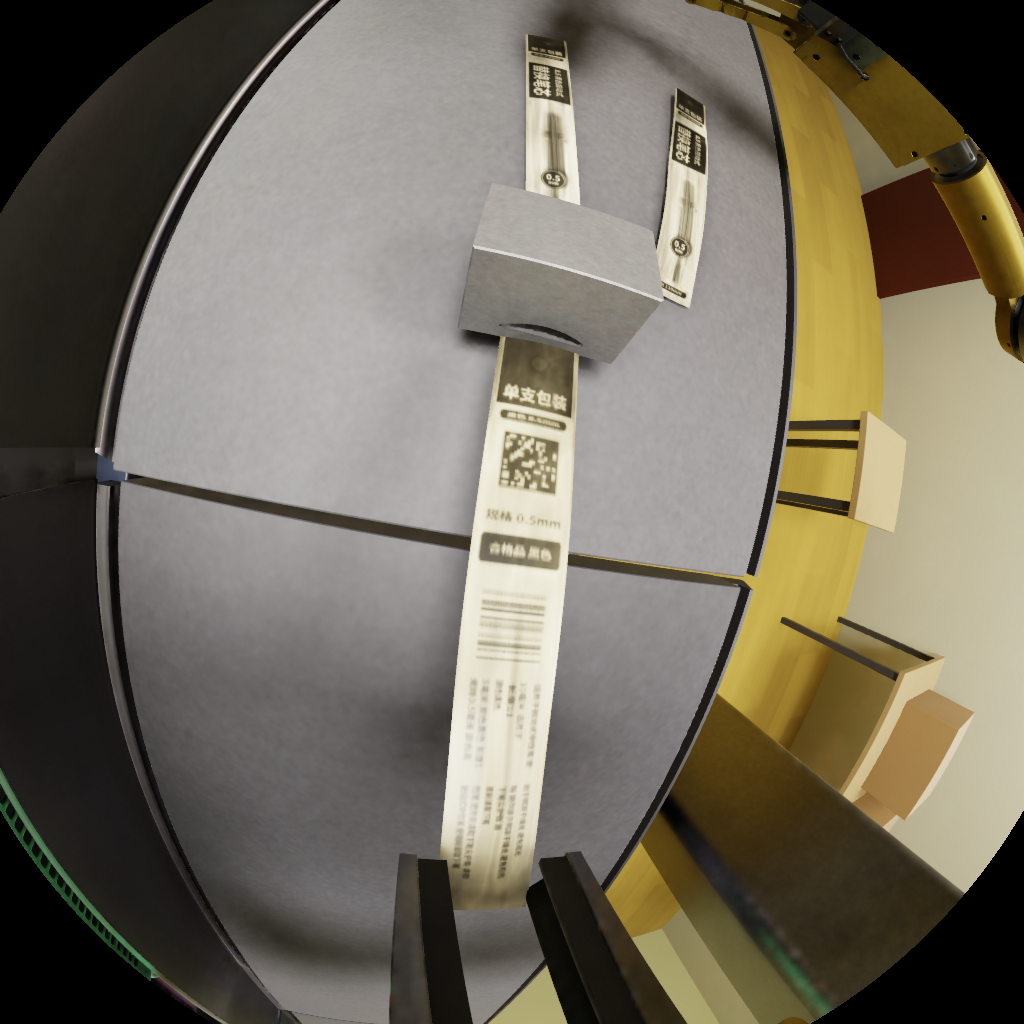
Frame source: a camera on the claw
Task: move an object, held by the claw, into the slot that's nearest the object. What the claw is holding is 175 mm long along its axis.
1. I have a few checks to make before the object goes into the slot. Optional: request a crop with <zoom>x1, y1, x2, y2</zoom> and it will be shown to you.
<zoom>300, 230, 720, 650</zoom>
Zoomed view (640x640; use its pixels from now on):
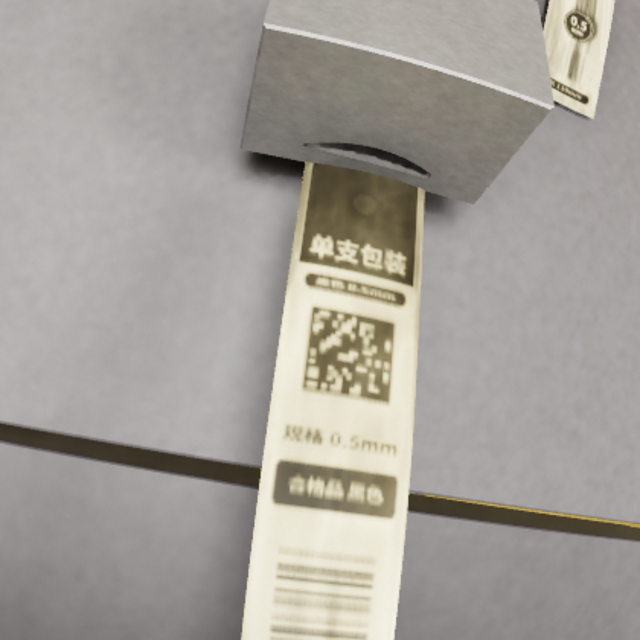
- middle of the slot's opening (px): (370, 154)
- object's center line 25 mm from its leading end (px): (358, 273)
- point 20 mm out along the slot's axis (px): (363, 225)
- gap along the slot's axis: 10.7 mm
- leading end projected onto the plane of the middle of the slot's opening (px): (370, 137)
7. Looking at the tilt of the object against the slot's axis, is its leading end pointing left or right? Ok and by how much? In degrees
left, 1°
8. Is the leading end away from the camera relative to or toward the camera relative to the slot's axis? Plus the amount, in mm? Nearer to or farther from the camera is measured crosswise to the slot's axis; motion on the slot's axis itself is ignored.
toward, 6.3 mm
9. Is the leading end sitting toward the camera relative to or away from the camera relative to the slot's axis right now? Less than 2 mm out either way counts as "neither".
toward
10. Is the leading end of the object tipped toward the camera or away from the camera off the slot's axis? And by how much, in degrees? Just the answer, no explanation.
away, 1°
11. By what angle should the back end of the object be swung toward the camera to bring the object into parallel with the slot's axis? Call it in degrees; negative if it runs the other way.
-1
